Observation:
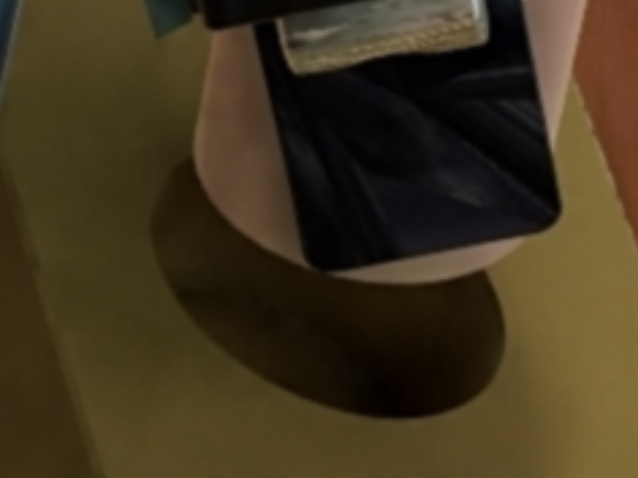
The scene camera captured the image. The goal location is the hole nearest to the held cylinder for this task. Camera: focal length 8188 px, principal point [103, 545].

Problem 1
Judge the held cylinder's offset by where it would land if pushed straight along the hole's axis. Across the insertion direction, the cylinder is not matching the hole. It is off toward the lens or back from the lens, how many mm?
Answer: Back from the lens, 1.1 mm.
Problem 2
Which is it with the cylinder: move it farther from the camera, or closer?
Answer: Move it closer to the camera, 1.1 mm.
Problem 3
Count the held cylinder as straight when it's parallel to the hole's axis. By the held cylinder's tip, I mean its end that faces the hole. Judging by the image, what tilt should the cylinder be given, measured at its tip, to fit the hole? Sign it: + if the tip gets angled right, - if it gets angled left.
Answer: -13.3°
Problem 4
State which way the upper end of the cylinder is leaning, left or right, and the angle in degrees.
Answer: Left, 13.3 degrees
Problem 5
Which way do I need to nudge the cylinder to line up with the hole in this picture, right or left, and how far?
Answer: Right, 1.3 mm
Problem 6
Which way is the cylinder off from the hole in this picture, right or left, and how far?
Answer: Left, 1.3 mm
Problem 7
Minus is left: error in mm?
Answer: -1.3 mm
